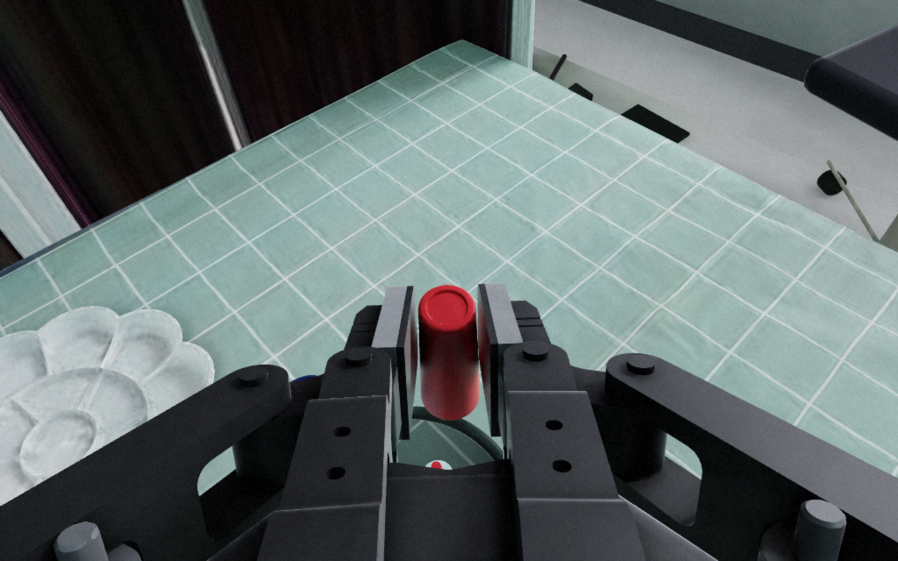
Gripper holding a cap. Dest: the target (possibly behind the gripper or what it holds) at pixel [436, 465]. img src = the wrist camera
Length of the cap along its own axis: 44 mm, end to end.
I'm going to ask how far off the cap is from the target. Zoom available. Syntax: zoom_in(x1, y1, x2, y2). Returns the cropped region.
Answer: zoom_in(360, 310, 560, 510)
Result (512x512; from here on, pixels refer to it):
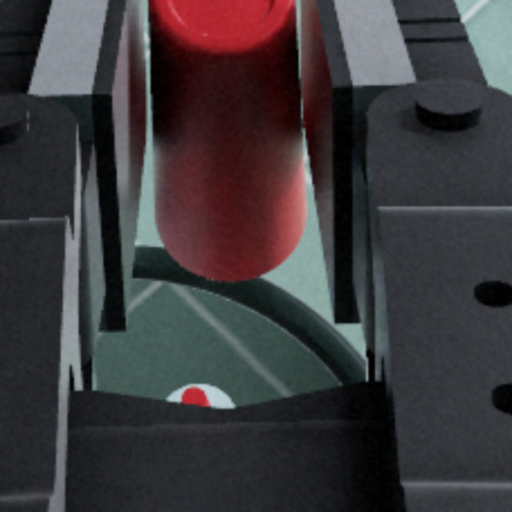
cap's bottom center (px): [230, 211]
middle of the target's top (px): [194, 398]
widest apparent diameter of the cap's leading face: 152 px
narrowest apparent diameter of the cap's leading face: 138 px
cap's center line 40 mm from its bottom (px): [222, 16]
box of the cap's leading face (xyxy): [154, 144, 306, 282]
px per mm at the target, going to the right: 8.4
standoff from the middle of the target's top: 24 mm
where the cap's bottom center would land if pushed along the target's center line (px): [239, 309]

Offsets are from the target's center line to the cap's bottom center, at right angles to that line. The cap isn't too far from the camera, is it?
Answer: Yes, it is.

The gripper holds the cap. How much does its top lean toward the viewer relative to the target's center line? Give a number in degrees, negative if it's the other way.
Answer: 4.2

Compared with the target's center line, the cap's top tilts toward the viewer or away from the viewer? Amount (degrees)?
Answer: toward, 4.2°

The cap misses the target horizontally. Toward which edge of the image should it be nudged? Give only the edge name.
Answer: left

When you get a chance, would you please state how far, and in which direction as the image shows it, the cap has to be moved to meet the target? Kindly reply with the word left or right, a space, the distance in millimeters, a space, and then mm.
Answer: left 7 mm
